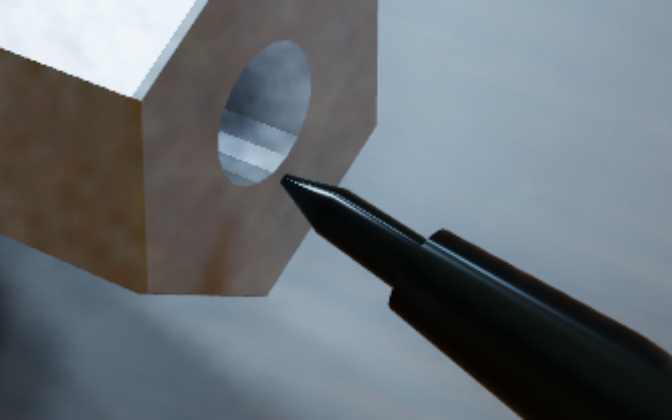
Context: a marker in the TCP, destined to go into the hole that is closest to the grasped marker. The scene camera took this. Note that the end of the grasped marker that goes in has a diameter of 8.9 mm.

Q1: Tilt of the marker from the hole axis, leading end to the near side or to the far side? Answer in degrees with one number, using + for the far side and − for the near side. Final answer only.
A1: -12.2

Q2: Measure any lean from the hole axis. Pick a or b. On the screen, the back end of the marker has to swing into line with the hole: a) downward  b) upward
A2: b

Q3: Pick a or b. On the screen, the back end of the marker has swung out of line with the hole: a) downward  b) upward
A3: a
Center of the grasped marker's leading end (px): (283, 178)
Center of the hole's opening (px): (265, 113)
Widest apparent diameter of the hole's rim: 153 px
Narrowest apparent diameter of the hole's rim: 79 px
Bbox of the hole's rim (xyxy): [218, 40, 310, 186]
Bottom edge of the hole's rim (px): (237, 185)
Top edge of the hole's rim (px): (293, 41)
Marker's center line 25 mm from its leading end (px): (598, 391)
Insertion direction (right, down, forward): [-0.70, -0.31, 0.65]
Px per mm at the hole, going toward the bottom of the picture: 14.7
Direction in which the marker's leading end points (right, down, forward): [-0.72, -0.53, 0.45]
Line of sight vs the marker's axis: 72.8°
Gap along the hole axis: 3.5 mm
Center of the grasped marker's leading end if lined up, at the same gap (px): (307, 129)
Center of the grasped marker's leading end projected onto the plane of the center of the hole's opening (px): (242, 162)
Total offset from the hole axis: 3.7 mm
